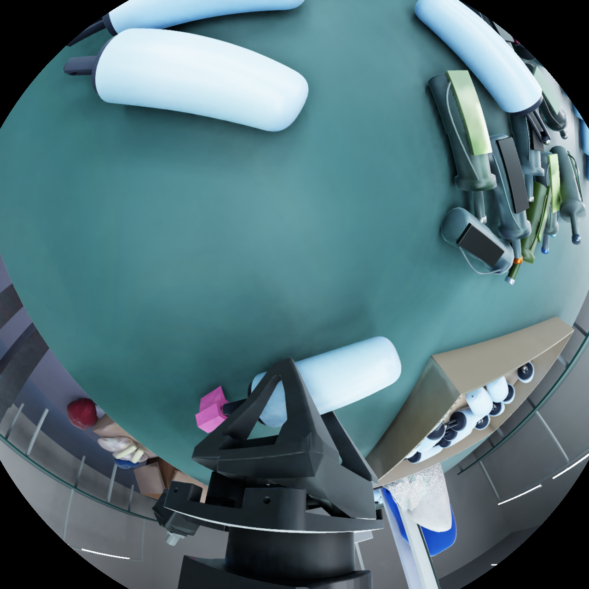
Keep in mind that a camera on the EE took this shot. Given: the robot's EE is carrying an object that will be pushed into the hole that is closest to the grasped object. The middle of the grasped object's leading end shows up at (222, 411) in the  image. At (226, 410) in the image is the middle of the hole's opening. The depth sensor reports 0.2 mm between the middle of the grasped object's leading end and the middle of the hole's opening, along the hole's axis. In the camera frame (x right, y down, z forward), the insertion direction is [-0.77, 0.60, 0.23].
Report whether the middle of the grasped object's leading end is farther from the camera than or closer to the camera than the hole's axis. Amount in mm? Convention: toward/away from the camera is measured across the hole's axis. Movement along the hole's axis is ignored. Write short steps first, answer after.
Leading end at (222, 411), hole at (226, 410)
Gap along the axis ≈ 0.2 mm
Pushed straight in, it lands at (222, 411)
Its miss has a component of 4.4 px closer to the camera
Scale that way ≈ 0.83 px/mm
Offset = 4.4 / 0.83 = 5.3 mm
Answer: 5.3 mm closer

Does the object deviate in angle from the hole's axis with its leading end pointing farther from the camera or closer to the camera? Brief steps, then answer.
Leading end at (222, 411)
50 mm back along its center line: (274, 398)
If it were straight, that would be at (267, 386)
The difference has a component of 1.2 px farther from the camera
At about 0.76 px/mm, that's 1.2 / 0.76 = 1.6 mm
Its back end leans asin(1.6 / 50) = 2° that way, so its leading end points closer to the camera
Answer: Closer

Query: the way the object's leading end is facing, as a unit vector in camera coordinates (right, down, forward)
[-0.87, 0.42, 0.26]

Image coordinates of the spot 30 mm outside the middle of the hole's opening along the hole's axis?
(251, 396)

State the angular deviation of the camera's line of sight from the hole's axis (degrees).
46
